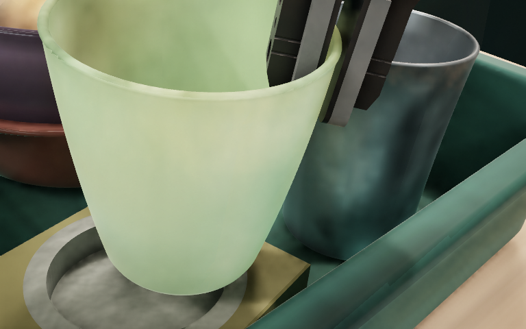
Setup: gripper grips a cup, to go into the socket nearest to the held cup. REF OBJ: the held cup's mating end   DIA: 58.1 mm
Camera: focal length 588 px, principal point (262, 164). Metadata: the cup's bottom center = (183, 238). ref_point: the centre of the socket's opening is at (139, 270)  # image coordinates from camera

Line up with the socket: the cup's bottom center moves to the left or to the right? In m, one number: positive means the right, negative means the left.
-0.0147
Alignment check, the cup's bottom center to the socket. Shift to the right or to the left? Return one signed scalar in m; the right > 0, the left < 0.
-0.0147
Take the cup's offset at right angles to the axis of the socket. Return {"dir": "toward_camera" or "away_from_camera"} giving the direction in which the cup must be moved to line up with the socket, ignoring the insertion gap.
{"dir": "toward_camera"}
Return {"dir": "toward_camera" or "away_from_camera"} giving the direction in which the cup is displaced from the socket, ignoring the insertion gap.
{"dir": "away_from_camera"}
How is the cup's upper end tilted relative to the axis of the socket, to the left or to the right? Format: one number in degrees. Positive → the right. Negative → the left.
0.6
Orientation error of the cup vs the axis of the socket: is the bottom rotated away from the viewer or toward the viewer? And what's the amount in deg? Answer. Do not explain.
Away, 6.1 deg
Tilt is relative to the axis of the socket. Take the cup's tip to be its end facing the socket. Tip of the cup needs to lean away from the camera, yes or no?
No
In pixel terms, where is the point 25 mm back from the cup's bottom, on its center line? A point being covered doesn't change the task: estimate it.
(186, 183)
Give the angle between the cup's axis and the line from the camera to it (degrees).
45.1 deg
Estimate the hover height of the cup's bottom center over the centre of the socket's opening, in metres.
0.0047 m
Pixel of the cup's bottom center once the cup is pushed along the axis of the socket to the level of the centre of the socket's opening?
(182, 248)
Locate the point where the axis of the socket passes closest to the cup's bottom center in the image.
(139, 259)
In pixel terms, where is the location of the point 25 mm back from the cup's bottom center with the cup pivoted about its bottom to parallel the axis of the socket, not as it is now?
(185, 178)
